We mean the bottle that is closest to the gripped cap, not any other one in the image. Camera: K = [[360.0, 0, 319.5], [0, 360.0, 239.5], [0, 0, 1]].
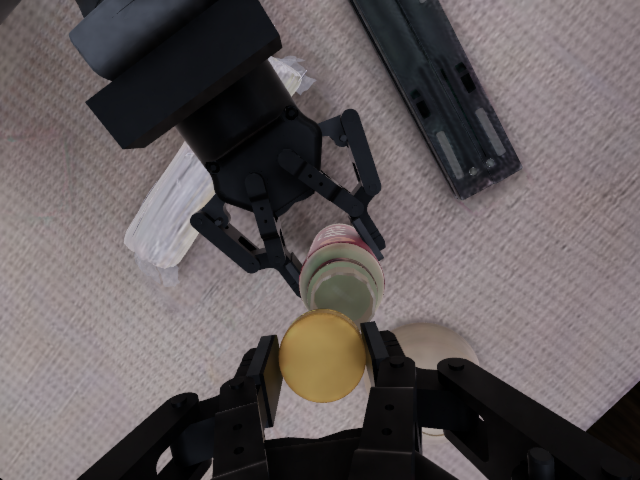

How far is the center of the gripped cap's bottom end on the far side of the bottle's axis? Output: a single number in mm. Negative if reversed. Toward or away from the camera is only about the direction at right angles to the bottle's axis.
19.3
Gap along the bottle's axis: 11.3 mm
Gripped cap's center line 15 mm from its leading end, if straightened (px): [322, 364]
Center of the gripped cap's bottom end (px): [323, 349]
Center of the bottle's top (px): [342, 304]
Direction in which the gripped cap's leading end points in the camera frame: [0.04, 0.10, 0.99]
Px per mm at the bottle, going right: 2.0
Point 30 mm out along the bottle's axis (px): [344, 327]
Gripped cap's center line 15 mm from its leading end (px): [322, 356]

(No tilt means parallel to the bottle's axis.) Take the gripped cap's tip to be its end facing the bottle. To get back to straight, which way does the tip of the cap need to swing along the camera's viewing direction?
Toward the camera
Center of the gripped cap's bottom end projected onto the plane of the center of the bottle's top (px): [323, 340]
